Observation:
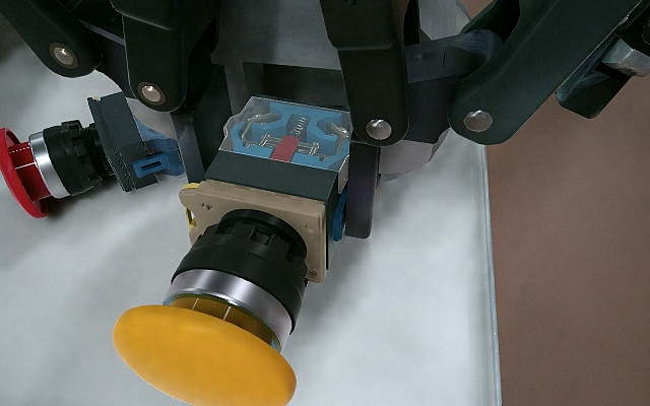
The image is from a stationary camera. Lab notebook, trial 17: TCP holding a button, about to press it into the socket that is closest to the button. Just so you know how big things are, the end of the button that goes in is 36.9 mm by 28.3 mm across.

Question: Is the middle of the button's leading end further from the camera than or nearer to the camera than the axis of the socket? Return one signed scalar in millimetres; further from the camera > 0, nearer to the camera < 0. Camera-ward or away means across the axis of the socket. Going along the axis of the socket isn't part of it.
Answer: +3.0
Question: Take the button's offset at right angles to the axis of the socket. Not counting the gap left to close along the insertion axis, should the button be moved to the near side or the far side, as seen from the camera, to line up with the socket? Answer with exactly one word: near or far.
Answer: near
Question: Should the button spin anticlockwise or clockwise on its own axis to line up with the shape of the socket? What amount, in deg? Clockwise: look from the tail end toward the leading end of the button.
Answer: 0.9° clockwise
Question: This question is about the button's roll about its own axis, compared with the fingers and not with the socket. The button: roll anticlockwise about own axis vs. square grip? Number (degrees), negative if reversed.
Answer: +1.3
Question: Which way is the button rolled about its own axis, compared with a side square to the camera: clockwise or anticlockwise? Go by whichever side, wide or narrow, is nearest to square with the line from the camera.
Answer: anticlockwise
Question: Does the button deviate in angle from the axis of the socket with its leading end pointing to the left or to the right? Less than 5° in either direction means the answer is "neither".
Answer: right
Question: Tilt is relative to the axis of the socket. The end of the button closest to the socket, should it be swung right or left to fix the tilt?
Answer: It should be swung left.
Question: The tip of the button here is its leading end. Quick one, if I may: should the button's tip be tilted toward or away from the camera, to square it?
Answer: Toward
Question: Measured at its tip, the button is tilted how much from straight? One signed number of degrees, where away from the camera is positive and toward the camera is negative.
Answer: +6.5°
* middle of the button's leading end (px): (309, 137)
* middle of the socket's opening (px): (313, 108)
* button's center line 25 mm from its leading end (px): (283, 195)
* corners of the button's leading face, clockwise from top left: (254, 90), (363, 107), (359, 180), (264, 162)
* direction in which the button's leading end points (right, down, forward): [0.27, -0.71, 0.65]
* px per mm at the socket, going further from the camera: 2.3
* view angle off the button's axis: 43.1°
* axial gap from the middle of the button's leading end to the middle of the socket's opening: 9.3 mm
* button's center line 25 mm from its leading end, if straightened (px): (294, 205)
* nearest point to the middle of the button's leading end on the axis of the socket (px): (308, 130)
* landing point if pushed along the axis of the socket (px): (314, 115)
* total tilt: 10.3°
